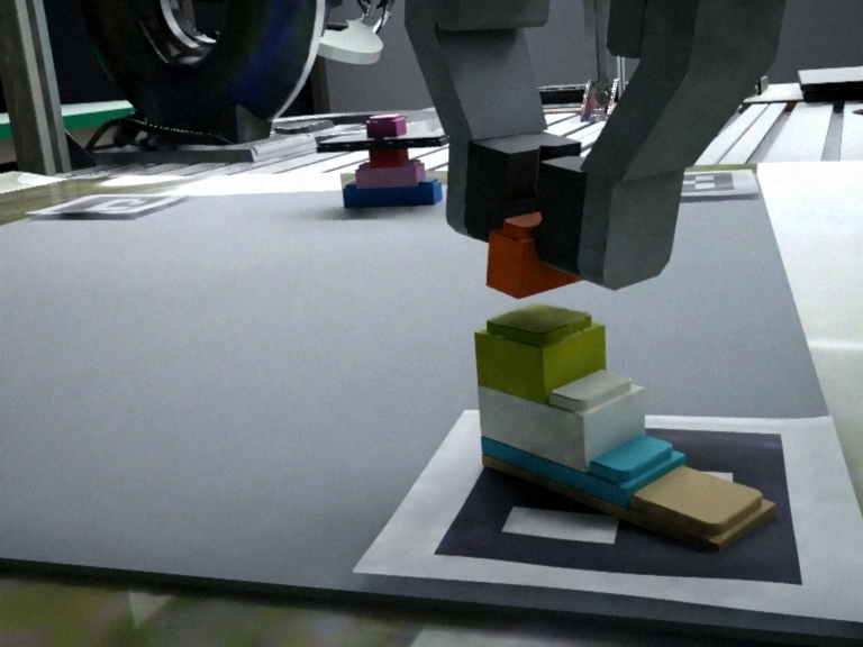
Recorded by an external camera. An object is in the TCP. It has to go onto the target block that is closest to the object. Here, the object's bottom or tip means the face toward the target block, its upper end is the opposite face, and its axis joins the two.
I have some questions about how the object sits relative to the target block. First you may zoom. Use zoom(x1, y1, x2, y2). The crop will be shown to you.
zoom(410, 120, 680, 390)
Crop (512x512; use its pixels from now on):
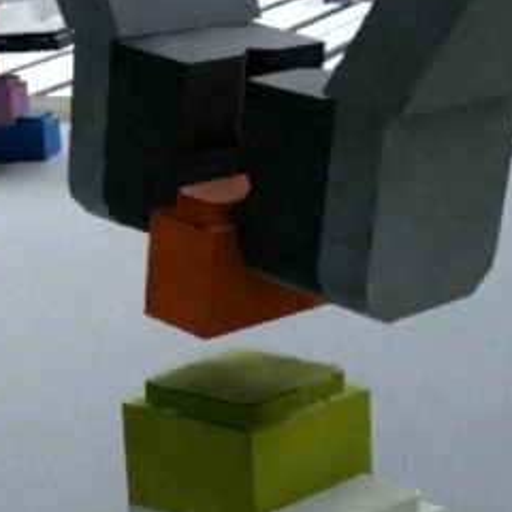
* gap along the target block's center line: 5 mm
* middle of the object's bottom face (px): (297, 292)

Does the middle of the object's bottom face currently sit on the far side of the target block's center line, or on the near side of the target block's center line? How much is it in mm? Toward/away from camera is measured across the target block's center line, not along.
far side, 7 mm

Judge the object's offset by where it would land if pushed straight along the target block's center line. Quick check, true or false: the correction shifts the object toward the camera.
True
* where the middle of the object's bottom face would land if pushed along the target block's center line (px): (300, 349)
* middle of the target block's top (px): (243, 374)
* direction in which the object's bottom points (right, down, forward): [-0.04, 0.92, 0.39]

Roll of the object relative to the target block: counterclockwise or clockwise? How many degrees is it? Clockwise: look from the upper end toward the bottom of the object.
clockwise, 1.3°

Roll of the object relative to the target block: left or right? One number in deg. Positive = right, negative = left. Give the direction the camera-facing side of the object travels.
-1.3
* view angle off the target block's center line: 73.4°

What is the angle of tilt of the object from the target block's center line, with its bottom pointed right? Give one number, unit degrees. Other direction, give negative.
-7.5

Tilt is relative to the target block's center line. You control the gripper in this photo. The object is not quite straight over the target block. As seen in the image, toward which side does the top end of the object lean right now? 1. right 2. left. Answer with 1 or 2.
1
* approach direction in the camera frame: [0.08, 0.96, 0.28]

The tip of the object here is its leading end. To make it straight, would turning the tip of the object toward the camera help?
Yes

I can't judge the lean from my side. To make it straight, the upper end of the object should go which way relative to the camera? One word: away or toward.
away
